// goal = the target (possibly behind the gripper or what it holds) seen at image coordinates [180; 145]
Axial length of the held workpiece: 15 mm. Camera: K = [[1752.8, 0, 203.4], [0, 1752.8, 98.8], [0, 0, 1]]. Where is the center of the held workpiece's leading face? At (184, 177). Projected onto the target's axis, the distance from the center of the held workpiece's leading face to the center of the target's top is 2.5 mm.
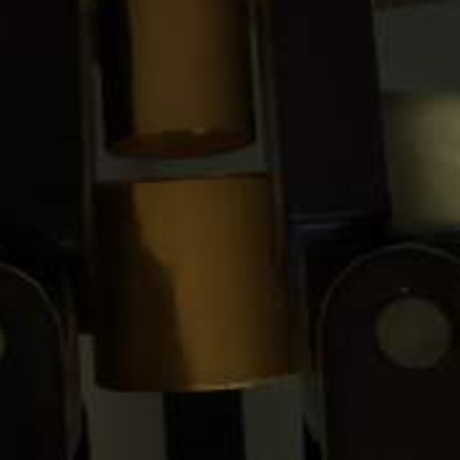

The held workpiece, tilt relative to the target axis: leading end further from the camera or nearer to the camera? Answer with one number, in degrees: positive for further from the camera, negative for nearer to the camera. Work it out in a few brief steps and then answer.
If it were straight, the held workpiece would be seen about 80° from end-on
It's seen about 89° from end-on
Its back end leans 89 - 80 = 9° further from the camera, so its leading end points nearer to the camera
=> -9

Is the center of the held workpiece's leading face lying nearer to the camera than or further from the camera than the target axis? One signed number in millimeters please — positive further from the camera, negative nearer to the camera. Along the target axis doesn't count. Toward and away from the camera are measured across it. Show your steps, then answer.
Leading end at (184, 177), target at (180, 145)
Gap along the axis ≈ 2.5 mm
Pushed straight on, it lands at (182, 144)
Its miss has a component of 0.5 px nearer to the camera
Scale that way ≈ 2.53 px/mm
Offset = 0.5 / 2.53 = 0.2 mm
=> -0.2

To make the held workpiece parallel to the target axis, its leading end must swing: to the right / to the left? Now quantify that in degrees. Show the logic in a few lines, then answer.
Leading end at (184, 177)
10 mm back along its center line: (192, 310)
If it were straight, that would be at (192, 309)
The difference has a component of 0.3 px to the left
At about 13.37 px/mm, that's 0.3 / 13.37 = 0.0 mm
Its back end leans asin(0.0 / 10) = 0° that way
=> 0°

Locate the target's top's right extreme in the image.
(257, 140)

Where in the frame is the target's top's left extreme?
(104, 150)
